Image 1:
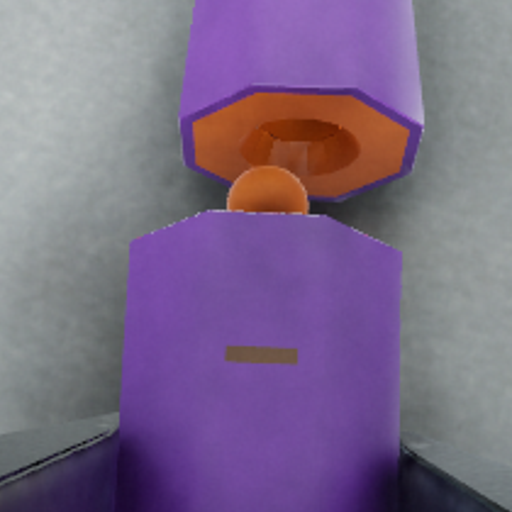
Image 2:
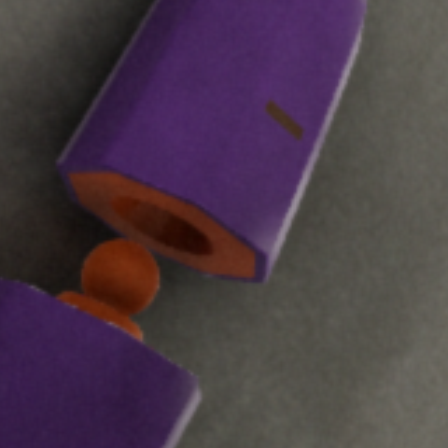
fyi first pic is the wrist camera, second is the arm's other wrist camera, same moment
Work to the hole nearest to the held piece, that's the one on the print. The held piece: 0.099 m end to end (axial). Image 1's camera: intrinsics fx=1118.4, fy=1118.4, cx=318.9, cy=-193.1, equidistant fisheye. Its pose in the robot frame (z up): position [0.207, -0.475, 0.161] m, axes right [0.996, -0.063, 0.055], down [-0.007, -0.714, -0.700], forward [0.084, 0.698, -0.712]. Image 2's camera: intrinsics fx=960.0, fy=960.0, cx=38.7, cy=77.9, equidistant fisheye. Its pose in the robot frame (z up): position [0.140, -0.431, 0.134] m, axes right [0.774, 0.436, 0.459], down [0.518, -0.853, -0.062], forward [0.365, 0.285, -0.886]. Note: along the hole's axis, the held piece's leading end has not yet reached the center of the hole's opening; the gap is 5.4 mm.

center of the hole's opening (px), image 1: (299, 148)
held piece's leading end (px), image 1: (268, 170)
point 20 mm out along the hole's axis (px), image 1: (297, 276)
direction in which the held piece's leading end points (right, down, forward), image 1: [0.01, -0.68, 0.74]
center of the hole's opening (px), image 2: (162, 226)
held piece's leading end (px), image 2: (137, 244)
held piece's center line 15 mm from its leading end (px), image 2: (89, 337)
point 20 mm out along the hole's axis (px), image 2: (99, 344)
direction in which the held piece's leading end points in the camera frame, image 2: [0.47, -0.81, 0.36]
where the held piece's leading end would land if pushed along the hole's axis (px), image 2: (154, 212)
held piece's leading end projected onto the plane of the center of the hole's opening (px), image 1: (270, 136)

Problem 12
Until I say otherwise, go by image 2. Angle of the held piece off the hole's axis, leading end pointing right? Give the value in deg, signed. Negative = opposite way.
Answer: -1

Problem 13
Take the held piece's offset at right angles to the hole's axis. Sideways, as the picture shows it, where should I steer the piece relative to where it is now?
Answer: Further right

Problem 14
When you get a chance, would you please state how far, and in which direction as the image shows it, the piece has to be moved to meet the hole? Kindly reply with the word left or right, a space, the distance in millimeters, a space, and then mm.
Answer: right 2.0 mm

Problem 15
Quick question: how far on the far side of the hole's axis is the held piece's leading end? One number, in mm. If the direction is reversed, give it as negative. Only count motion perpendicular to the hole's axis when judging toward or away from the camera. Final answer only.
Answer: -4.8

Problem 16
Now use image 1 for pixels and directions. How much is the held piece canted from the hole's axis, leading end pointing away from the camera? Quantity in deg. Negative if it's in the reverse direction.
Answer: 2
